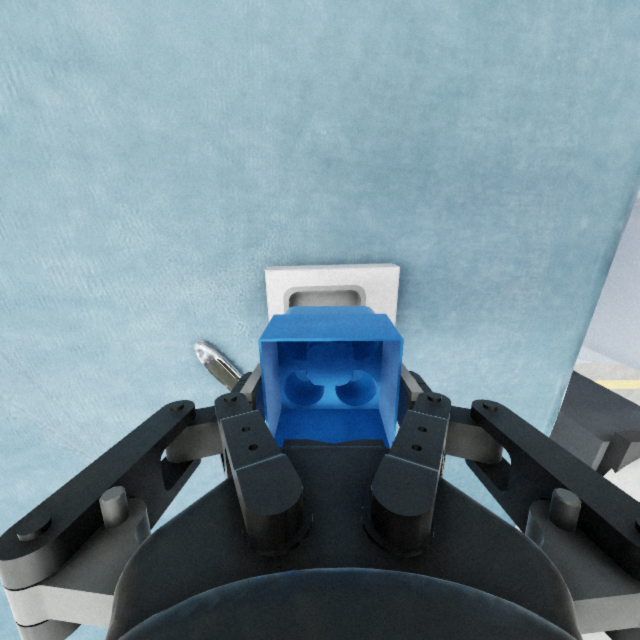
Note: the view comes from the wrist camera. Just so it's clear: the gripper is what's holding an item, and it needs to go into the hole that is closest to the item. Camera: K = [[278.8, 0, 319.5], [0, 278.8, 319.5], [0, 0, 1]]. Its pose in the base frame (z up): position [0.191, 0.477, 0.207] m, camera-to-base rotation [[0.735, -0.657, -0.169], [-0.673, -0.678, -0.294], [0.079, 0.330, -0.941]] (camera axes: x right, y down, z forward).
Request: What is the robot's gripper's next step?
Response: Swing the item's rear end 5° right and 2° farther from the camera, pivoting on its leading end. Move the item 1.6 mm right and 5.8 mm farther from the camera. Then guide it straight in.

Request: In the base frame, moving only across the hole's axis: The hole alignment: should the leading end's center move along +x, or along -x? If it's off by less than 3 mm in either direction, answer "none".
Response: none

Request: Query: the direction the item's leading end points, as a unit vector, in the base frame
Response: [0.07, -0.08, -0.99]

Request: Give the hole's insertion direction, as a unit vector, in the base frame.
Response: [0.00, 0.00, -1.00]
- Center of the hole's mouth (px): (325, 325)
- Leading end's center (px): (329, 349)
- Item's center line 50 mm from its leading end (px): (330, 392)
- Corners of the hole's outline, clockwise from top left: (288, 291), (361, 289), (358, 355), (291, 358)
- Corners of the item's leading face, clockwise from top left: (282, 306), (376, 305), (372, 388), (287, 388)
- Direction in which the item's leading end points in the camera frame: [0.02, -0.32, 0.95]
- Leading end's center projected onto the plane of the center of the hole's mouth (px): (321, 319)
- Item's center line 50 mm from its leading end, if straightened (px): (340, 393)
